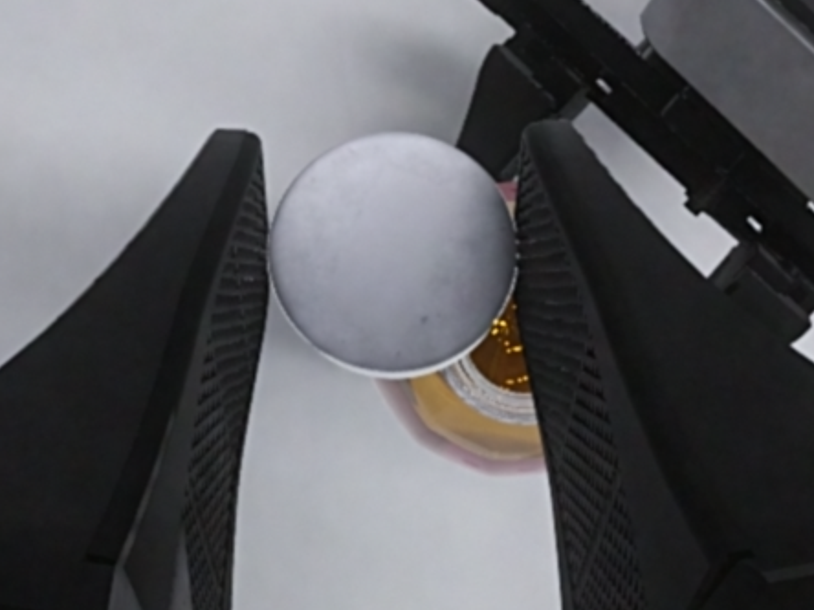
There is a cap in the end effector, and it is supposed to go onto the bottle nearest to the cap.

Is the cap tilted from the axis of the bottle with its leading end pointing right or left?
left
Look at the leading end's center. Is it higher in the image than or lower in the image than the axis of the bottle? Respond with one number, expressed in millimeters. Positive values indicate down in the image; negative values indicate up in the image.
-10.3
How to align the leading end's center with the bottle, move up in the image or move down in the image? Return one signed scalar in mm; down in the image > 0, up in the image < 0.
+10.3
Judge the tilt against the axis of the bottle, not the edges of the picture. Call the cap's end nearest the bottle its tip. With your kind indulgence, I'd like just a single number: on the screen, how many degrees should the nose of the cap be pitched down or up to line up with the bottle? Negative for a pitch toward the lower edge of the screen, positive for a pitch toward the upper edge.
+7°
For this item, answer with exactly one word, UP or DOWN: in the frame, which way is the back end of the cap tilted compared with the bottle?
UP
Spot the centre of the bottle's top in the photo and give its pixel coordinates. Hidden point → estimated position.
x=529, y=337
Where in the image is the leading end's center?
x=394, y=265
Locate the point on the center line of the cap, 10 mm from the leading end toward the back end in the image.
x=392, y=251
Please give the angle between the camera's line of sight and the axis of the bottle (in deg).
3
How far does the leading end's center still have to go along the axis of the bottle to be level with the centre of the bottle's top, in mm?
Can't tell exactly from nearly end-on: about 9 to 25 mm. A look from the side would help.
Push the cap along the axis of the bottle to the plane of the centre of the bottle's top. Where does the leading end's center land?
x=405, y=271
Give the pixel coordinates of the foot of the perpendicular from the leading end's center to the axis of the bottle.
x=535, y=340
